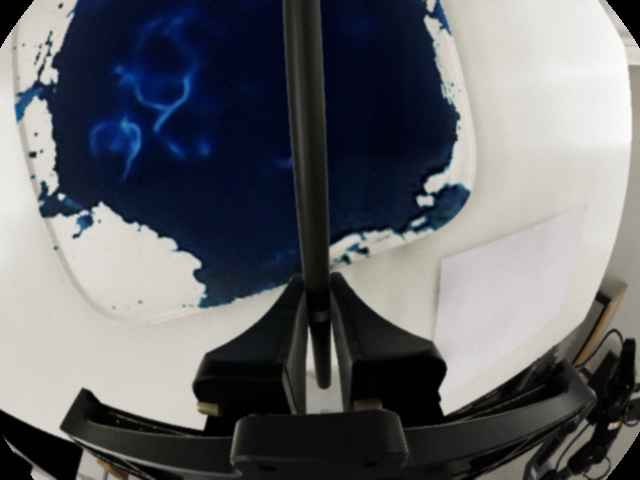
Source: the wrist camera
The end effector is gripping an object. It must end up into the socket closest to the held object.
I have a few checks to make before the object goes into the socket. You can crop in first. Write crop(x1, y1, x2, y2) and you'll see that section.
crop(290, 340, 400, 450)
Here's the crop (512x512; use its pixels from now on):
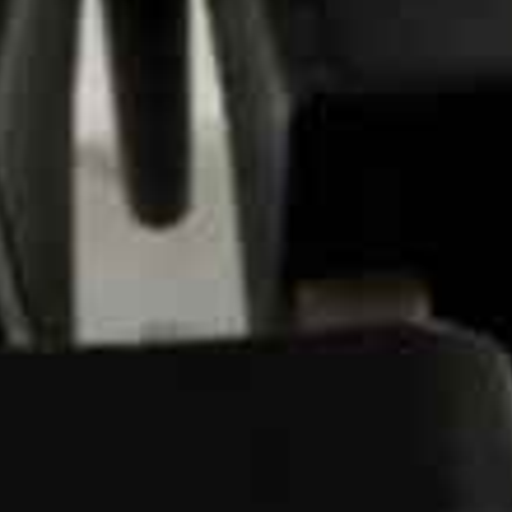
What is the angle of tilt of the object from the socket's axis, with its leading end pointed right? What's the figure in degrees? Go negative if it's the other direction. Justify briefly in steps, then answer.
Leading end at (160, 217)
30 mm back along its center line: (149, 62)
If it were straight, that would be at (152, 59)
The difference has a component of 3.8 px left
At about 9.46 px/mm, that's 3.8 / 9.46 = 0.4 mm
Its rear end leans asin(0.4 / 30) = 1° that way, so its leading end points right
=> 1
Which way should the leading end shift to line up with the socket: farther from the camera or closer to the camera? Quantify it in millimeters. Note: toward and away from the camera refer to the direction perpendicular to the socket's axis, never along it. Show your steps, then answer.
Leading end at (160, 217), socket at (170, 356)
Gap along the axis ≈ 32.7 mm
Pushed straight in, it lands at (165, 342)
Its miss has a component of 14.5 px farther from the camera
Scale that way ≈ 5.78 px/mm
Offset = 14.5 / 5.78 = 2.5 mm
=> Closer, 2.5 mm
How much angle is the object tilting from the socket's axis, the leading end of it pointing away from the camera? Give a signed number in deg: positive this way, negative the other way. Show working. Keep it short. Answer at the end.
If it were straight, the object would be seen about 35° from end-on
It's seen about 34° from end-on
Its rear end leans 35 - 34 = 1° closer to the camera, so its leading end points farther from the camera
=> 1
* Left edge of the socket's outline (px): (125, 358)
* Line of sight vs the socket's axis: 29°
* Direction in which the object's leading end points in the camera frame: [0.05, 0.92, 0.39]
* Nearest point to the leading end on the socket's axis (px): (165, 233)
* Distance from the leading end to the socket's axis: 2.6 mm
